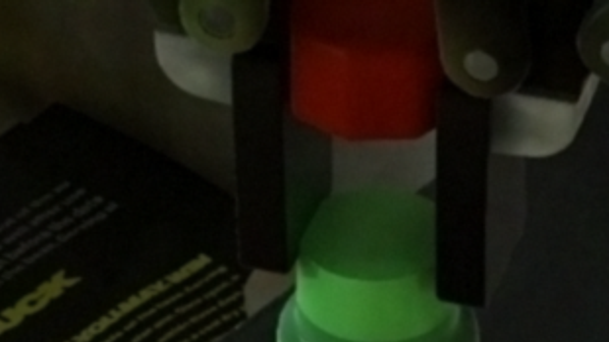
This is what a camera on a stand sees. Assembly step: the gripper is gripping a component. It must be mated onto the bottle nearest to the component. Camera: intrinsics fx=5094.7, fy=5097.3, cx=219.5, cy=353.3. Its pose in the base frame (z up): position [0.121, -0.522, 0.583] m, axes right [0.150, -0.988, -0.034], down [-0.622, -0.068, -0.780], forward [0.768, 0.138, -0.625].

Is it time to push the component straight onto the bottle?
No. Tilt the component's rear end 5° towards the camera, pivoting on its lower end. Move the component 2.9 mm away from the camera. Then slide it straight on.

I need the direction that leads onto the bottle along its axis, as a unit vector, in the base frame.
[0.00, 0.00, -1.00]

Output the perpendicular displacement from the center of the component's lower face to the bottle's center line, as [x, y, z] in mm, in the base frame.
[2.8, 0.6, 0.0]

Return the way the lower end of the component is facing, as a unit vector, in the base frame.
[-0.09, 0.02, -1.00]

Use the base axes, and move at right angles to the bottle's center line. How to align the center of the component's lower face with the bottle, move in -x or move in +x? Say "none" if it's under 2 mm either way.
+x

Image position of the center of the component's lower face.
(374, 96)

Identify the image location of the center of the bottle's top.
(375, 233)

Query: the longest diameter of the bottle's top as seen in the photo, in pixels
156

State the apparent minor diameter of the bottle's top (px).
96

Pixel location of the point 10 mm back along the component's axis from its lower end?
(375, 32)

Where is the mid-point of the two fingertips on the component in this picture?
(383, 245)

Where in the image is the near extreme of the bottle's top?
(376, 281)

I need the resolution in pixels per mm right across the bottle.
7.2

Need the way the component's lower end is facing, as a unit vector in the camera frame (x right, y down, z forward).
[0.00, 0.83, 0.55]

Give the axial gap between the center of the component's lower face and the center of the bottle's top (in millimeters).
25.5

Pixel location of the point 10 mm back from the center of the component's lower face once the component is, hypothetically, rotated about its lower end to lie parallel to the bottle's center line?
(373, 36)

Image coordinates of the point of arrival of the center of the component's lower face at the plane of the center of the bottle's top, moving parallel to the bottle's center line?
(377, 245)
